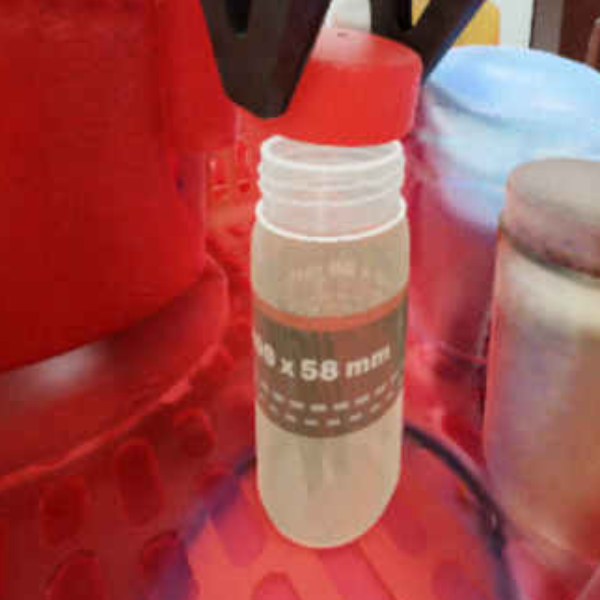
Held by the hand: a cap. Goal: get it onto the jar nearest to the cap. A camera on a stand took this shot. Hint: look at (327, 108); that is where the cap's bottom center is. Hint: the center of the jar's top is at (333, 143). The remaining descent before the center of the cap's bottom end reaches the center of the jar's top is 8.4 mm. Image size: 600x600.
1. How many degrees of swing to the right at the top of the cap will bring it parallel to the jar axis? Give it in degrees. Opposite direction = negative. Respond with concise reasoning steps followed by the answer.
Bottom at (327, 108)
10 mm back along its center line: (332, 69)
If it were straight, that would be at (327, 68)
The difference has a component of 5.2 px to the right
At about 4.21 px/mm, that's 5.2 / 4.21 = 1.2 mm
Its top leans asin(1.2 / 10) = 7° that way, so its bottom points to the left
So: -7

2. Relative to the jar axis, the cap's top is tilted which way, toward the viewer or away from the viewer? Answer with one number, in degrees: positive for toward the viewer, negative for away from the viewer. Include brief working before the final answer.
If it were straight, the cap would be seen about 78° from end-on
It's seen about 70° from end-on
Its top leans 78 - 70 = 8° toward the viewer, so its bottom points away from the viewer
So: +8

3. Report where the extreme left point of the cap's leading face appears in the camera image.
(236, 97)

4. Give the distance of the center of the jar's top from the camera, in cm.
10.9 cm

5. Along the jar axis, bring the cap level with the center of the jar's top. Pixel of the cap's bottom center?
(327, 141)
